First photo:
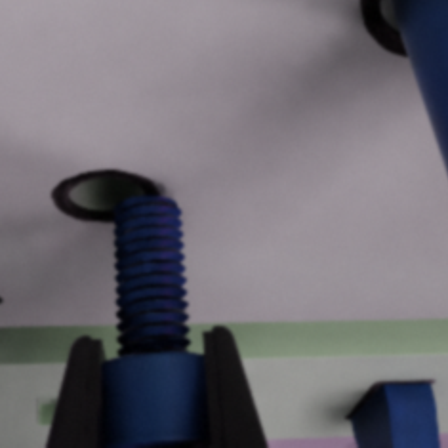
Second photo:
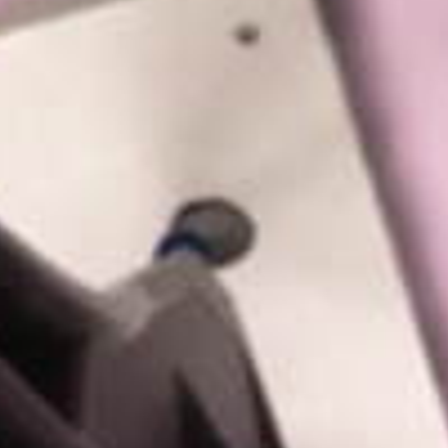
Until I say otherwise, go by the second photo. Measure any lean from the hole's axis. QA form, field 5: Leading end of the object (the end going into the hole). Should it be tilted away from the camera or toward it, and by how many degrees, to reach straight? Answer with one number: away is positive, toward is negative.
-8°
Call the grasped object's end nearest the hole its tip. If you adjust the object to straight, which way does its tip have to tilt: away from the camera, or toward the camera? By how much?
Toward the camera, 8 degrees
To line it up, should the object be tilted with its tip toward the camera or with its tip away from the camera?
Tilt it 8° with its tip toward the camera.
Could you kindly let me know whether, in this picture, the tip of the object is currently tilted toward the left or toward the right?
The tip is tilted toward the right.
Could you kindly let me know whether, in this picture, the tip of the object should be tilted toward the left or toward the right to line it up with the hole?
The tip should be tilted toward the left.
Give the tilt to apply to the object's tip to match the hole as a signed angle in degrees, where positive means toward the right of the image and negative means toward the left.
-5°
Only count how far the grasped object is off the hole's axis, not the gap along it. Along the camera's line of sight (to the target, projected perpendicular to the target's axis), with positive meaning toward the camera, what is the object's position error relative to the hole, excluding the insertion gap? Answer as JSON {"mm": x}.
{"mm": -2.7}
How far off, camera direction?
2.7 mm too far from the camera.
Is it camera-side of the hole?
No.
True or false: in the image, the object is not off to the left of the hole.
False
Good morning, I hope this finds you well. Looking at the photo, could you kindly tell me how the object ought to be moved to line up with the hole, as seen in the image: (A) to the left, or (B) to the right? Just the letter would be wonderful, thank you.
B
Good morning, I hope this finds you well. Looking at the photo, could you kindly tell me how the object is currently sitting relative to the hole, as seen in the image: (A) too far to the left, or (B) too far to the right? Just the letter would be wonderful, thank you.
A
